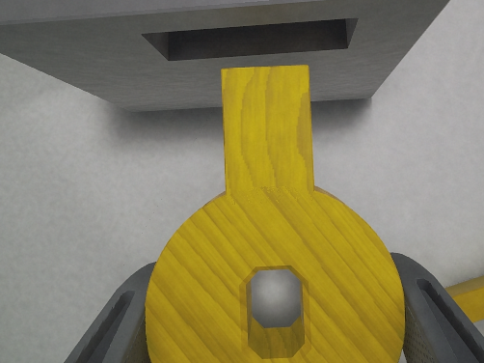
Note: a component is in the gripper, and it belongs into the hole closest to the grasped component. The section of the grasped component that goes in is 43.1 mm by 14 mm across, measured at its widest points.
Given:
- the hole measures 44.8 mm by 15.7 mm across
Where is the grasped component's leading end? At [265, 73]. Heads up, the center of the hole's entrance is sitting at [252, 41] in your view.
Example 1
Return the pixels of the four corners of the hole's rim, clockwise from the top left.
[140, 33], [358, 17], [347, 48], [168, 61]

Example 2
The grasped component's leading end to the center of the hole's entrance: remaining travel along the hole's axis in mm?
7 mm

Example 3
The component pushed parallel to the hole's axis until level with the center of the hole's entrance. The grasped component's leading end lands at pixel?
[264, 42]

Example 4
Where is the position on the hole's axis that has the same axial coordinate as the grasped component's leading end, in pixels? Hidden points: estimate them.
[254, 73]

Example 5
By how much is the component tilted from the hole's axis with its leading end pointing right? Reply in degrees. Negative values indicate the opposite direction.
0

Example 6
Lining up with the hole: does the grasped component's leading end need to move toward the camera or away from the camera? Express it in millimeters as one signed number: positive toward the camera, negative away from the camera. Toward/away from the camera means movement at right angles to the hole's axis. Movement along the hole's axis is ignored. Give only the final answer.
1

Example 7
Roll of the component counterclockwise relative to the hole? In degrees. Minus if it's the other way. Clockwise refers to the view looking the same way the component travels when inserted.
-3

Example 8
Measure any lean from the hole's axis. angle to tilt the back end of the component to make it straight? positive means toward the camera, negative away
+7°

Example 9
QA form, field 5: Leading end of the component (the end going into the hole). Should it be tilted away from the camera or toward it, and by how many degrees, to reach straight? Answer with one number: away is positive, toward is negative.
7°

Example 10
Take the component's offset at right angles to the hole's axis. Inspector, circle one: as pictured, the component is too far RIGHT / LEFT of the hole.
Right

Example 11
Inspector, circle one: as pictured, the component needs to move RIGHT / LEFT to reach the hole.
Left
